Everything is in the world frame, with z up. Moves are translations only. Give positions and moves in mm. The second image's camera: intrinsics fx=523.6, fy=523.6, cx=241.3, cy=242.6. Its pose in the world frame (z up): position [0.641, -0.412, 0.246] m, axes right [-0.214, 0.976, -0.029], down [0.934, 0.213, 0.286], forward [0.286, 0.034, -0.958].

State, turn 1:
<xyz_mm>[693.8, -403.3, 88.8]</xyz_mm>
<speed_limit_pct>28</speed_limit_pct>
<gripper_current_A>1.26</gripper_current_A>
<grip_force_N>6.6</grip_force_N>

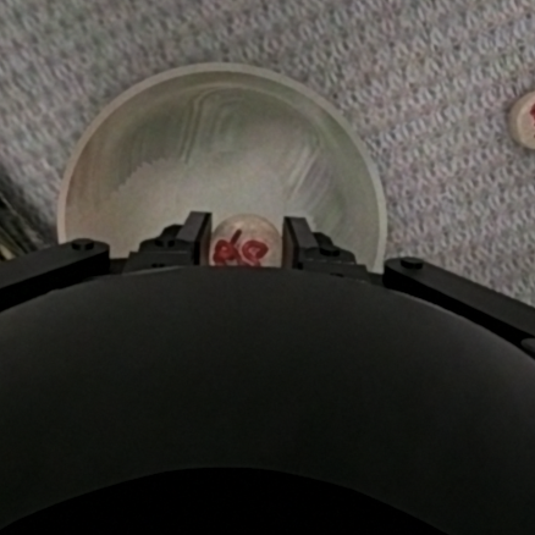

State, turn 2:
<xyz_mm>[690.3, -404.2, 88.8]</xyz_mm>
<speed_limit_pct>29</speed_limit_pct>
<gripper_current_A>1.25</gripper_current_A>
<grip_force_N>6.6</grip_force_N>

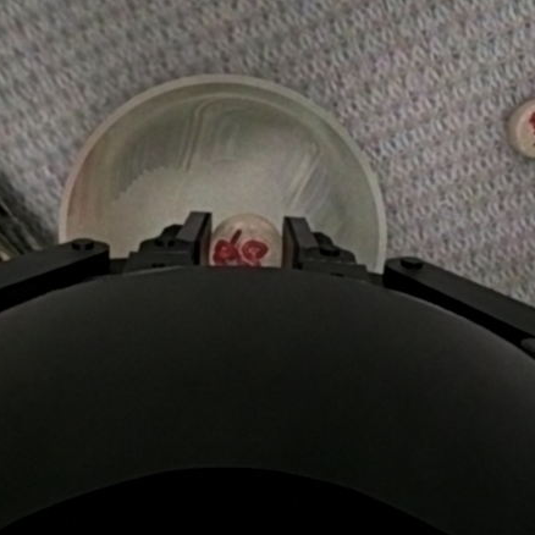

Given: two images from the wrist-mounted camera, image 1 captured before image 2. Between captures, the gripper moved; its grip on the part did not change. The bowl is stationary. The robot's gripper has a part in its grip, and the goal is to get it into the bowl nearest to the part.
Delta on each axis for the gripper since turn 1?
[-3.5, -0.9, 0.0]
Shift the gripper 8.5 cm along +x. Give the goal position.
[775.3, -404.2, 88.8]
